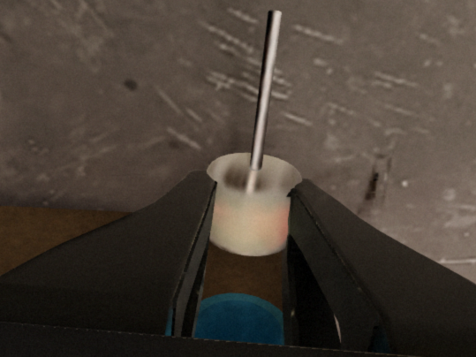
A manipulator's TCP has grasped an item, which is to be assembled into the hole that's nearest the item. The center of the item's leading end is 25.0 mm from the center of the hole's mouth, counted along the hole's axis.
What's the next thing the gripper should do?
Swing the item's back end 7° to the near side, pivoting on its leading end. Move the item 1.7 mm to the near side. Then guide it straight in.
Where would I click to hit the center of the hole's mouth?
[237, 331]
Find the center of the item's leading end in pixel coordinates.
[247, 234]
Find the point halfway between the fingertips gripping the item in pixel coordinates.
[250, 198]
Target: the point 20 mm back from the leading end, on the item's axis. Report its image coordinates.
[258, 145]
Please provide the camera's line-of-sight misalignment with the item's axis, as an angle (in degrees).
61
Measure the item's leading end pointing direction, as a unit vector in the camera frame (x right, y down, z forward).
[-0.12, 0.95, 0.30]
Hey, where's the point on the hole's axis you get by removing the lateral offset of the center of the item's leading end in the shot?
[249, 240]
